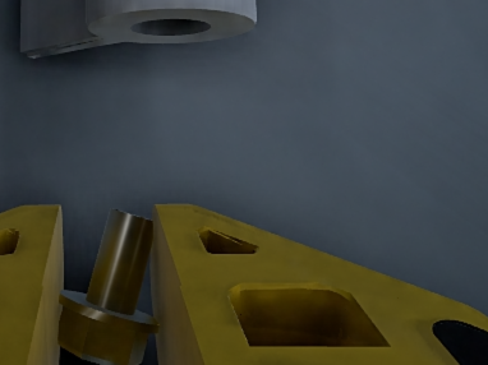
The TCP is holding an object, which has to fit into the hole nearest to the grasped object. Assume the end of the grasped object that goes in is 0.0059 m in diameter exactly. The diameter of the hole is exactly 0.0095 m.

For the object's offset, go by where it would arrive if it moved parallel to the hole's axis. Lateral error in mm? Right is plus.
-5 mm
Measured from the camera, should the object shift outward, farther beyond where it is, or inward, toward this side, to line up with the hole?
Inward
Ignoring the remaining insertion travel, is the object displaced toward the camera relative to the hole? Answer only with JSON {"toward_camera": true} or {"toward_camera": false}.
{"toward_camera": false}
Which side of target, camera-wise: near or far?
Far.
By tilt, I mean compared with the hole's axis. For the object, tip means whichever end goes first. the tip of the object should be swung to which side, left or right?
left
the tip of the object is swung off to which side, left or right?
right
